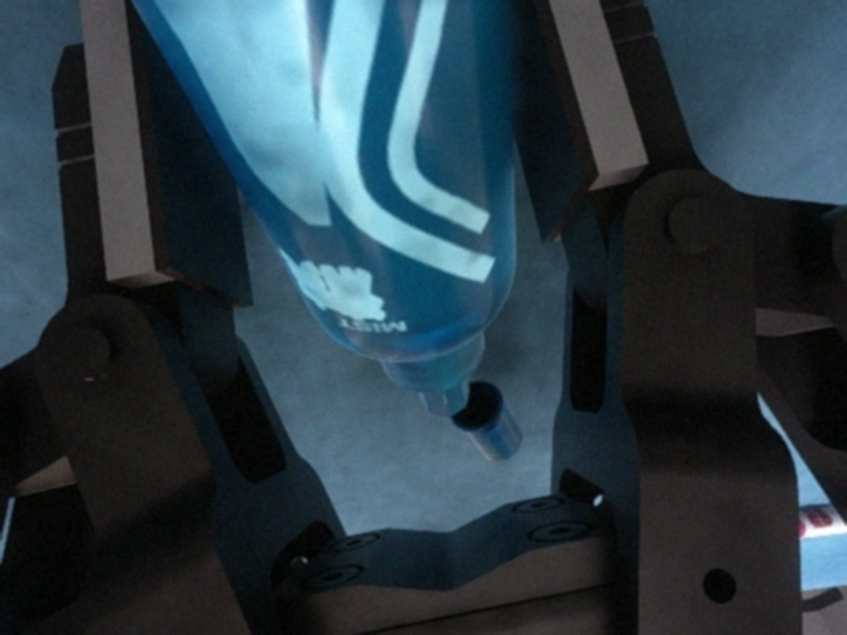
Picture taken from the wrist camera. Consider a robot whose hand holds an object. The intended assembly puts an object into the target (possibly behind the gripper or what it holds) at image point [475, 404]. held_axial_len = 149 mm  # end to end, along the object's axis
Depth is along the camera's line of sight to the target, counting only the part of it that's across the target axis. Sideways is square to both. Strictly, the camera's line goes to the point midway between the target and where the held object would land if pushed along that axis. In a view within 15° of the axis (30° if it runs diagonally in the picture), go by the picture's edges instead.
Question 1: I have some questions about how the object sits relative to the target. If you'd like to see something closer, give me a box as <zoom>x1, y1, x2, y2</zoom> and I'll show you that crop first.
<zoom>290, 200, 590, 500</zoom>
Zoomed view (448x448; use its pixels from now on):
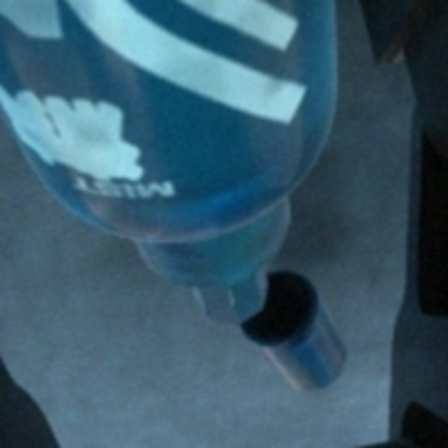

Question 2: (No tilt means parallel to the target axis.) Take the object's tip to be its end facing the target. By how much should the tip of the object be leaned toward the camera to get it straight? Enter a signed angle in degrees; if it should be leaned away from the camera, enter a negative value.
10°

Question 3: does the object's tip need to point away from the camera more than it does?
no

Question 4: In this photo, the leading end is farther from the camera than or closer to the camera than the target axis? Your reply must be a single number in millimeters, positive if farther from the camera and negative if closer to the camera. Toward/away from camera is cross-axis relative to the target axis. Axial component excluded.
-6.1

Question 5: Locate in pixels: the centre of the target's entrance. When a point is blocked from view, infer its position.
(276, 305)

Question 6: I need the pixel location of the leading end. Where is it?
(231, 291)

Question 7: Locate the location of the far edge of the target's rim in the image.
(258, 282)

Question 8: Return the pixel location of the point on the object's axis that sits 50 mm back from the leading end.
(181, 112)

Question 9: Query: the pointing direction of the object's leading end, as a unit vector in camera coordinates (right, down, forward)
[0.17, 0.60, 0.78]

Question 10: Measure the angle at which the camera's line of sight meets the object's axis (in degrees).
29°

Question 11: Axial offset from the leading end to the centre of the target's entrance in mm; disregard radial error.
20.4 mm

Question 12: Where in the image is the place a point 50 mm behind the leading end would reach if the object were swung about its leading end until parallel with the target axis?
(97, 114)
